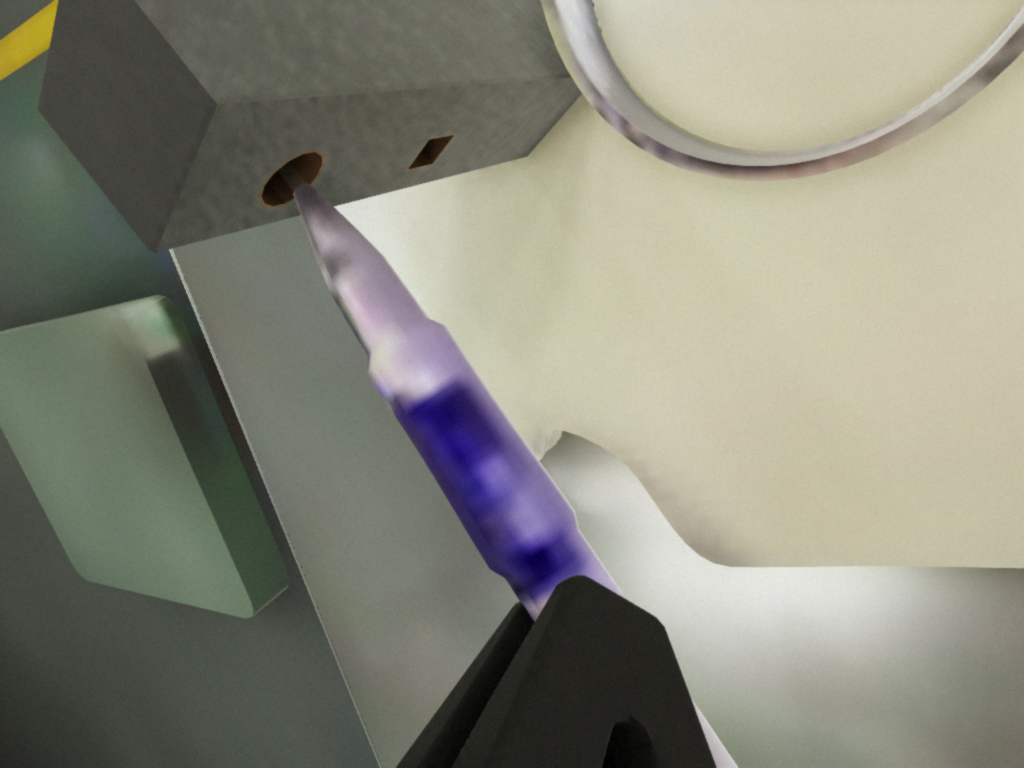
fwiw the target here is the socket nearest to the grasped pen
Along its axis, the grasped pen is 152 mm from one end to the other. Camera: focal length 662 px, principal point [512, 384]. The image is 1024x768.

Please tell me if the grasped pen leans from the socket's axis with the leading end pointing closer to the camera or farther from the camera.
farther
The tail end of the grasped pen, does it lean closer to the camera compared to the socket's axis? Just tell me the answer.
yes
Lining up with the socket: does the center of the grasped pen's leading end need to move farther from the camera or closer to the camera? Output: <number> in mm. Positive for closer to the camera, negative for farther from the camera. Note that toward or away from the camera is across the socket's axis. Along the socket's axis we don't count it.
-0.2
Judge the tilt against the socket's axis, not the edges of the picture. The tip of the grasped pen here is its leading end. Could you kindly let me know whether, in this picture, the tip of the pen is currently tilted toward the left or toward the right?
The tip is tilted toward the right.
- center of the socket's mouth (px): [293, 179]
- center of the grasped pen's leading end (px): [301, 190]
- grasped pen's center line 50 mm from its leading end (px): [513, 505]
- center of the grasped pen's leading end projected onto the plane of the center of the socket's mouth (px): [293, 179]
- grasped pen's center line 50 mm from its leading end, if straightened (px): [535, 484]
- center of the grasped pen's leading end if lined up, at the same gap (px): [302, 190]
